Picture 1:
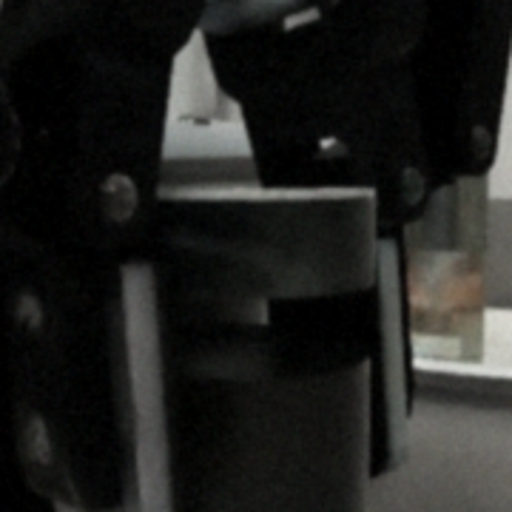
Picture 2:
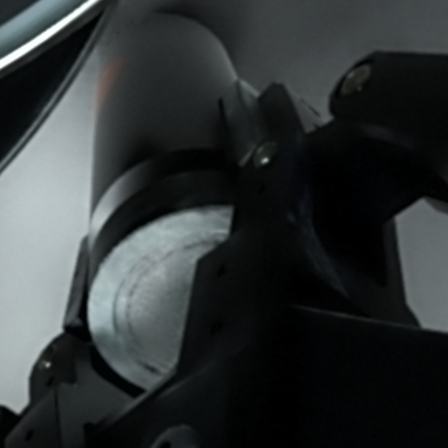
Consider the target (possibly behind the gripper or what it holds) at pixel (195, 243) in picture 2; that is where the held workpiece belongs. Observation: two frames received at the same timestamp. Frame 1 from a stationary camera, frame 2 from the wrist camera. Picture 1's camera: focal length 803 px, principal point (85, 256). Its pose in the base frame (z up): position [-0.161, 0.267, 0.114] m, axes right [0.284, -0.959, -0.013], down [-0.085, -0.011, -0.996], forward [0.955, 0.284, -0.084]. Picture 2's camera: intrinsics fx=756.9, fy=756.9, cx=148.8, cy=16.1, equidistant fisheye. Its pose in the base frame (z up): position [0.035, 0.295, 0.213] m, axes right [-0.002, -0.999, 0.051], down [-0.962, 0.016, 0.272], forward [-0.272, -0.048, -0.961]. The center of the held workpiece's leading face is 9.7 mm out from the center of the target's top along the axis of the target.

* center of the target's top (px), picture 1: (224, 345)
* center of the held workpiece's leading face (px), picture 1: (226, 279)
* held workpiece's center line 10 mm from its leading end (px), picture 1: (226, 210)
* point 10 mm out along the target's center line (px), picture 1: (224, 277)
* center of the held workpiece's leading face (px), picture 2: (201, 269)
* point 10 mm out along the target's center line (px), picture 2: (200, 272)
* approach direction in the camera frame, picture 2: [-0.05, -0.27, 0.96]
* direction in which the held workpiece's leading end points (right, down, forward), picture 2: [-0.05, -0.27, 0.96]
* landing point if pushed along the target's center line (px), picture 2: (195, 241)
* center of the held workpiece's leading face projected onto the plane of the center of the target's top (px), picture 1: (226, 345)
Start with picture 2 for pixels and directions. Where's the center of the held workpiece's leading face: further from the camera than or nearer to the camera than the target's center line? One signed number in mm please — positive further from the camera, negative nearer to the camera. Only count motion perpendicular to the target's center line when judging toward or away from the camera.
-0.4
